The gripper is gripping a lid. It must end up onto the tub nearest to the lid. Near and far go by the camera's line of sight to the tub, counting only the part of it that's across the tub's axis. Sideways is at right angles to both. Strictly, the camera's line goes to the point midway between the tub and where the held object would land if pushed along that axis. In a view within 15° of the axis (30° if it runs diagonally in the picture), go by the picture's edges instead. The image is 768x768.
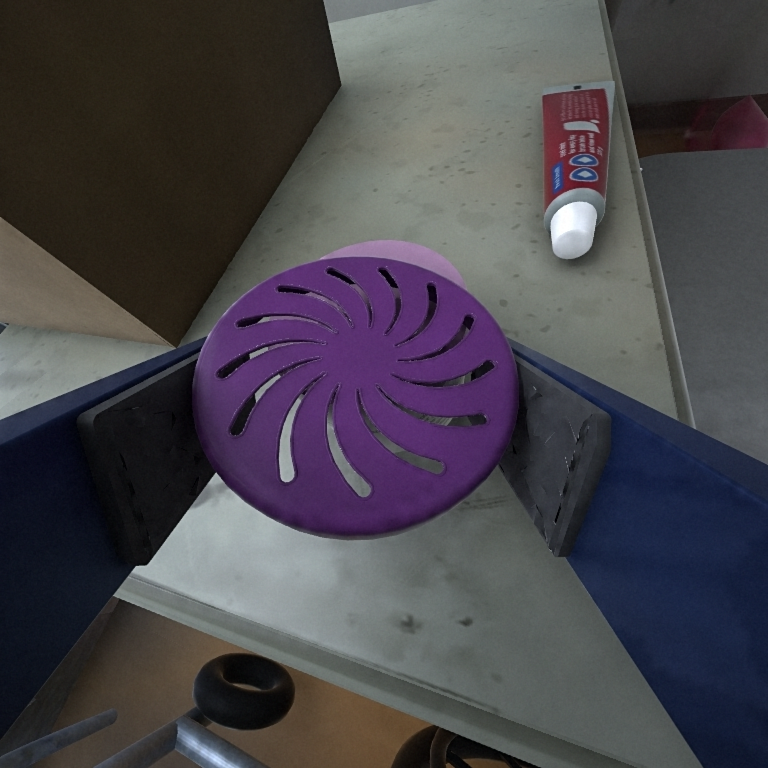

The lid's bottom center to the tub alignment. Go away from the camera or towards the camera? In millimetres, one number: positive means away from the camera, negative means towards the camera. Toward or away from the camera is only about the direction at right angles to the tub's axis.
24.9
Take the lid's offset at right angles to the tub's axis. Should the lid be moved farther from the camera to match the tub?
Yes
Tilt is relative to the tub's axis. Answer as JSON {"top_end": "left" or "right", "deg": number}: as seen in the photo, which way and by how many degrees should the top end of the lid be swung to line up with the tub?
{"top_end": "left", "deg": 13.1}
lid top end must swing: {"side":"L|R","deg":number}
{"side":"L","deg":13.1}
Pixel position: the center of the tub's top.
[363, 310]
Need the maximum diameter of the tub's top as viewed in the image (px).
208
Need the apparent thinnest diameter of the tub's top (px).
157
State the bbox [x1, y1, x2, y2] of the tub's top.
[267, 239, 470, 405]
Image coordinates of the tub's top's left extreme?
[267, 351]
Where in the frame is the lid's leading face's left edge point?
[207, 423]
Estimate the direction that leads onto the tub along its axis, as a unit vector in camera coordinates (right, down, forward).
[0.19, 0.46, 0.87]
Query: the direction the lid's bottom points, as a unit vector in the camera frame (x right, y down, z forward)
[-0.04, 0.52, 0.86]
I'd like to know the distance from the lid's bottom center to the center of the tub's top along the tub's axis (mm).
7.7
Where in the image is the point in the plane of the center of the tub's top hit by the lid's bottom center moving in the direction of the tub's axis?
[369, 394]
